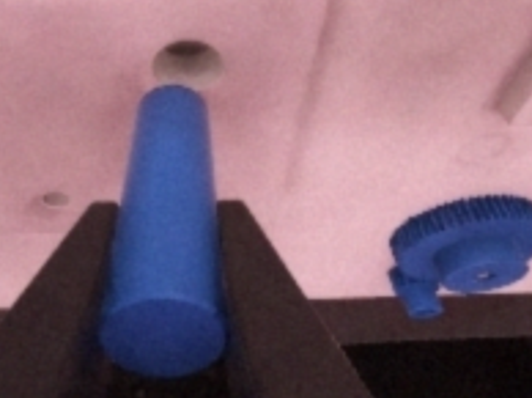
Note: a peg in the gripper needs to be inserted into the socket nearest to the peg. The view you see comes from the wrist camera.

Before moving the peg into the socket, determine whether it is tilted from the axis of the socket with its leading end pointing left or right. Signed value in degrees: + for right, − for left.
1
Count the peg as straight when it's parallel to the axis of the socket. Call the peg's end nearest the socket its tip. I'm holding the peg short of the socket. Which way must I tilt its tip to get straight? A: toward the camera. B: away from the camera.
A
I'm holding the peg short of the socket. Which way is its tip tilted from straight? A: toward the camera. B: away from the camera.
B
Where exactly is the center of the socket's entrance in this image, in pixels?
x=187, y=68
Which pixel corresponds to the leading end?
x=172, y=115
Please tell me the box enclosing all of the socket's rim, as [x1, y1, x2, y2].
[152, 41, 223, 92]
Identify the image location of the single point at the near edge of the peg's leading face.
x=171, y=83
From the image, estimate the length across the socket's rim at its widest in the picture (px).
71
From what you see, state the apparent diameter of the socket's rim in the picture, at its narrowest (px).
51
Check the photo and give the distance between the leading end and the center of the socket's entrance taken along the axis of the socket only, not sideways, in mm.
15.1
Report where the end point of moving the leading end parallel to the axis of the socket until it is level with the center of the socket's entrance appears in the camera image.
x=172, y=67
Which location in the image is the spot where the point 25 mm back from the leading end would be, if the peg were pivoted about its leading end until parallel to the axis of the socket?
x=172, y=223
